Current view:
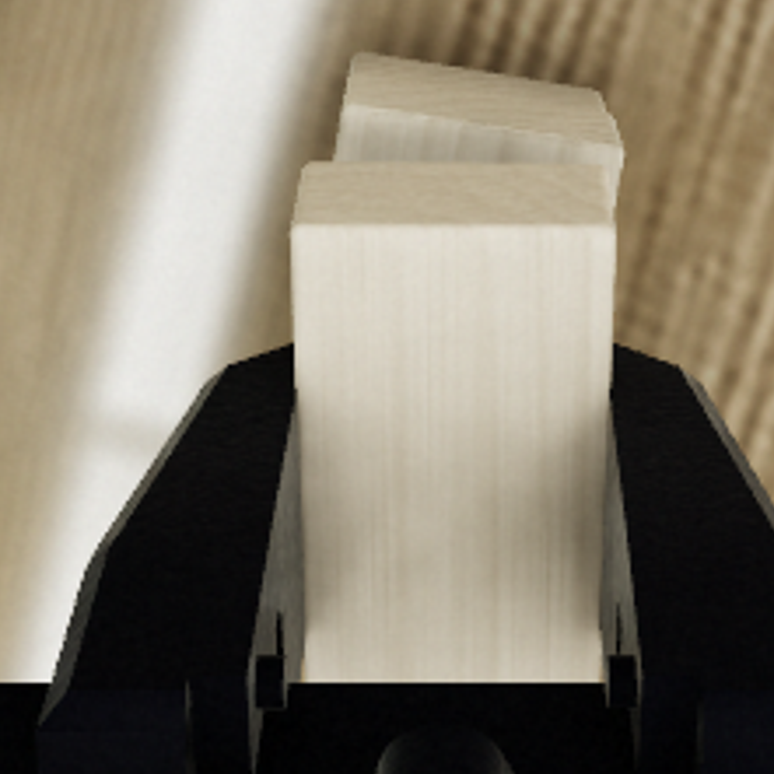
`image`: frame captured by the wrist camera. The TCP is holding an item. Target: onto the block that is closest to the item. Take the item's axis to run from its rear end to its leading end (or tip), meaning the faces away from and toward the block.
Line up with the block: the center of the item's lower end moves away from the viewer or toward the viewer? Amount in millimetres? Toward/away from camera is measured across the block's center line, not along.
0.2 mm toward
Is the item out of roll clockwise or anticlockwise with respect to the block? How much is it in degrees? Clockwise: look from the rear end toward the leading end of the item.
9° anticlockwise
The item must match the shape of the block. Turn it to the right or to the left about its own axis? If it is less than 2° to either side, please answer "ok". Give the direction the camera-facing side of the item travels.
Right
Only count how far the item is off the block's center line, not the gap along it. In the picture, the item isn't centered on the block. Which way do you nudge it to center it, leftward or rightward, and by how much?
Leftward, 1.7 mm
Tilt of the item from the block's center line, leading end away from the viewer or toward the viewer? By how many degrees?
9° toward
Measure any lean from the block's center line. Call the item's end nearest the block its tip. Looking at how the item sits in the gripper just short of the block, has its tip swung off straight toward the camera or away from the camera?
Its tip has swung 9° toward the camera.
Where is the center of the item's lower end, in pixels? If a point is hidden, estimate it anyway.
(455, 429)
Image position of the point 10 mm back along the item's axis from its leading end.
(453, 489)
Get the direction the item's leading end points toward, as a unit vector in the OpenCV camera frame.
[-0.01, -0.39, 0.92]
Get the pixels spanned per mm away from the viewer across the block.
9.4
